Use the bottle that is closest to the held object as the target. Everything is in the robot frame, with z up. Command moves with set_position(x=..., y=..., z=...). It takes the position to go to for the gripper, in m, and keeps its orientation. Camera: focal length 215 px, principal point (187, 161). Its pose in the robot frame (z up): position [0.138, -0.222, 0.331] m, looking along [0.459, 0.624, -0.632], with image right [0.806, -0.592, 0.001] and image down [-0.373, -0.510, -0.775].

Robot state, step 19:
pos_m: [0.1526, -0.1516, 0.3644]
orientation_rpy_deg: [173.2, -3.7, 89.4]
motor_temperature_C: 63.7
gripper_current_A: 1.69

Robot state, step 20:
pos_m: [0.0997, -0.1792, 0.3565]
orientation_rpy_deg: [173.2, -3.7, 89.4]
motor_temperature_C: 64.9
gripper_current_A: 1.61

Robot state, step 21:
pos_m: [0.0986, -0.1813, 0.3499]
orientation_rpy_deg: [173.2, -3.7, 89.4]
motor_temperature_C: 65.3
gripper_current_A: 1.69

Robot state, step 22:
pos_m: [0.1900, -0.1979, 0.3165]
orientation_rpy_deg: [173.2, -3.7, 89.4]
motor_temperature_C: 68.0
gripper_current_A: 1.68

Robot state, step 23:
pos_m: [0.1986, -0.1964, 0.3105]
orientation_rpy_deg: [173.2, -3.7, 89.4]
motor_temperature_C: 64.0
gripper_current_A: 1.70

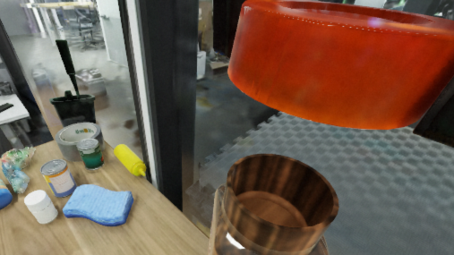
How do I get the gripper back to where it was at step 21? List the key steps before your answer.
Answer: Now at [0.1986, -0.1964, 0.3105]
Move by [-0.1000, 0.0151, 0.0394]
x: 0.1986 - 0.1000 = 0.0986
y: -0.1964 + 0.0151 = -0.1813
z: 0.3105 + 0.0394 = 0.3499
So: set_position(x=0.0986, y=-0.1813, z=0.3499)
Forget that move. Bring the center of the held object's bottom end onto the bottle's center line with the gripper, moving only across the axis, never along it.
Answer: set_position(x=0.1977, y=-0.1984, z=0.3105)
